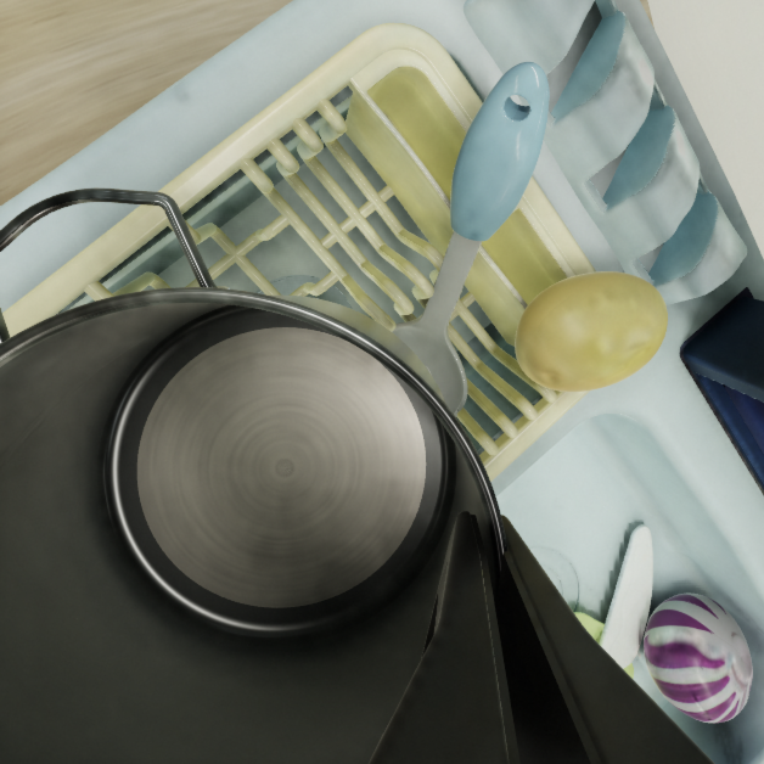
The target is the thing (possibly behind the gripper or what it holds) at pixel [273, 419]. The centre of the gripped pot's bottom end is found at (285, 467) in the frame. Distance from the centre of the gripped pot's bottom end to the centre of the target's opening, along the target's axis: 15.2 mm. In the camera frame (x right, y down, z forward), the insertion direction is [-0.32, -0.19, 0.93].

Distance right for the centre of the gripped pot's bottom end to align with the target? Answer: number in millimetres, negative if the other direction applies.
-1.9
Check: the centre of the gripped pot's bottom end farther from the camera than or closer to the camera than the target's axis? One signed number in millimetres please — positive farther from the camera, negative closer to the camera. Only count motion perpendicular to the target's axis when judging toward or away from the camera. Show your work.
Leading end at (285, 467), target at (273, 419)
Gap along the axis ≈ 15.2 mm
Pushed straight in, it lands at (283, 443)
Its miss has a component of 25.5 px farther from the camera
Scale that way ≈ 3.29 px/mm
Offset = 25.5 / 3.29 = 7.8 mm
Answer: +7.8
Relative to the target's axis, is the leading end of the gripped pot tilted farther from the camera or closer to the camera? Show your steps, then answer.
Leading end at (285, 467)
50 mm back along its center line: (233, 545)
If it were straight, that would be at (296, 584)
The difference has a component of 44.3 px closer to the camera
At about 4.81 px/mm, that's 44.3 / 4.81 = 9.2 mm
Its rear end leans asin(9.2 / 50) = 11° that way, so its leading end points farther from the camera
Answer: Farther
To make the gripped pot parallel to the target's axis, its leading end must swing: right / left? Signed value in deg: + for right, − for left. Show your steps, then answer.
Leading end at (285, 467)
50 mm back along its center line: (233, 545)
If it were straight, that would be at (296, 584)
The difference has a component of 59.9 px left
At about 5.74 px/mm, that's 59.9 / 5.74 = 10.4 mm
Its rear end leans asin(10.4 / 50) = 12° that way, so its leading end points right
Answer: -12
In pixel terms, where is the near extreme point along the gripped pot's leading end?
(278, 299)
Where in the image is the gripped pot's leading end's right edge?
(452, 450)
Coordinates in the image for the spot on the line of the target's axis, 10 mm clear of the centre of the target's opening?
(274, 433)
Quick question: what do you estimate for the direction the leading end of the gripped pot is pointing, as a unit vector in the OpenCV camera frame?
[-0.10, -0.01, 0.99]
